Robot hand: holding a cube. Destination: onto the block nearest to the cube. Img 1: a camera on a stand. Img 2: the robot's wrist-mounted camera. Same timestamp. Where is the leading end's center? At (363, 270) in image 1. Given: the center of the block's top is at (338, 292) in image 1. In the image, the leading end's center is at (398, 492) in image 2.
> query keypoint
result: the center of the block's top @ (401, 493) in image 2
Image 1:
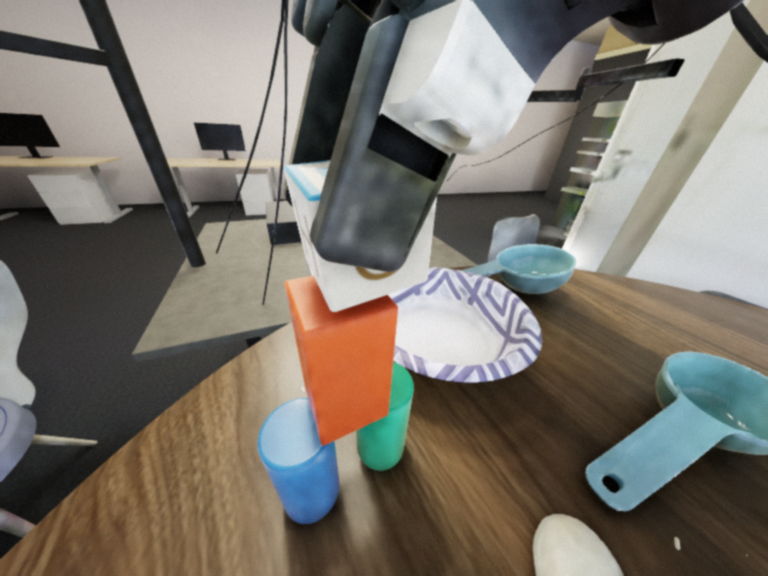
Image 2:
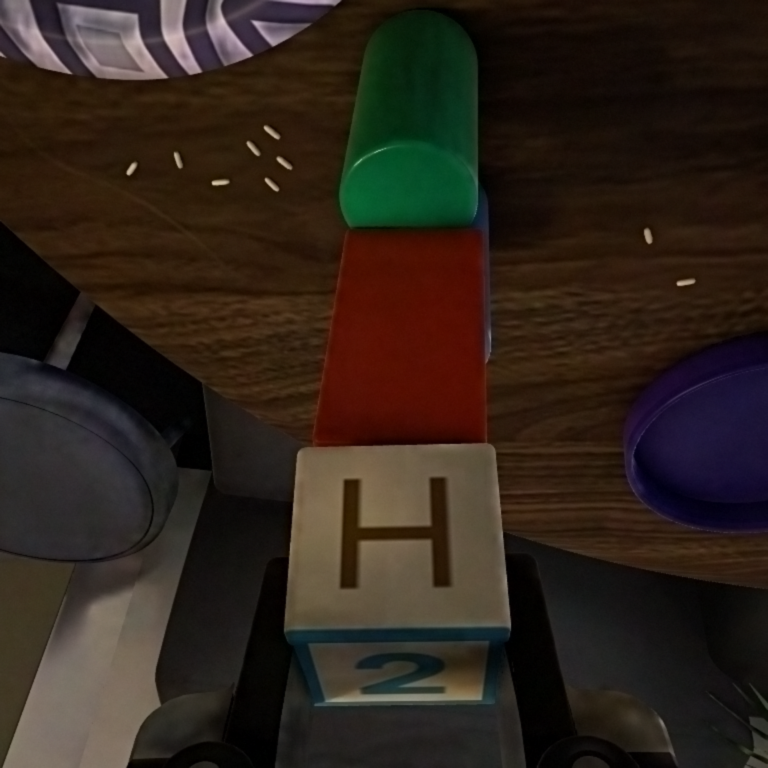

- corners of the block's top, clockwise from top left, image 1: (282, 279), (362, 264), (400, 306), (300, 334)
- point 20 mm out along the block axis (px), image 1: (334, 233)
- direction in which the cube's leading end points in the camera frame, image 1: [0.02, 0.78, 0.62]
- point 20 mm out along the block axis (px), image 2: (394, 593)
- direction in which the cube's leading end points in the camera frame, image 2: [0.00, -0.79, 0.61]
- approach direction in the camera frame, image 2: [0.07, -0.73, 0.68]
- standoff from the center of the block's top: 6 mm
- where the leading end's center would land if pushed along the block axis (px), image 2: (400, 463)
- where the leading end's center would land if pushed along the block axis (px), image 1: (363, 286)
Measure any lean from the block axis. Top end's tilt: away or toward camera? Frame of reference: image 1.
toward
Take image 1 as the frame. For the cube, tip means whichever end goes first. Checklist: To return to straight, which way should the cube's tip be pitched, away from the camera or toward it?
The tip should be pitched 5° toward the camera.
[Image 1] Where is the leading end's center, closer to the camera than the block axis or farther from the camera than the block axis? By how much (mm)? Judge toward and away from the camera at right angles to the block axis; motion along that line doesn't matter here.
farther, 3 mm
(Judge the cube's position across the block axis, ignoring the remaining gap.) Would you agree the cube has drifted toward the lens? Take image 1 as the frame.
No
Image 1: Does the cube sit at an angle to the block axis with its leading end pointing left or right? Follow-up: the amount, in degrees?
right, 4°
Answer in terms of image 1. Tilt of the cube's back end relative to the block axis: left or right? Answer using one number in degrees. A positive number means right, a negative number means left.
-4
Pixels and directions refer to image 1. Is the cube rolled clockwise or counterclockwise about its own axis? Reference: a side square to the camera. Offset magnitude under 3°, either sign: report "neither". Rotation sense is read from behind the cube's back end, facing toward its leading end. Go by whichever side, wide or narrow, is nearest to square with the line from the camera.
counterclockwise
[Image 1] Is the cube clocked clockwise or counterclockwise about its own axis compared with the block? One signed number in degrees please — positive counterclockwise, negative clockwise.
-1
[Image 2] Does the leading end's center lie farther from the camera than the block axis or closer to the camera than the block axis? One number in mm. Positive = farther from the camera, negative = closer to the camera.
-9
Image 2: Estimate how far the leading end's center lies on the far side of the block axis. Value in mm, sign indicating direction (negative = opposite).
-9
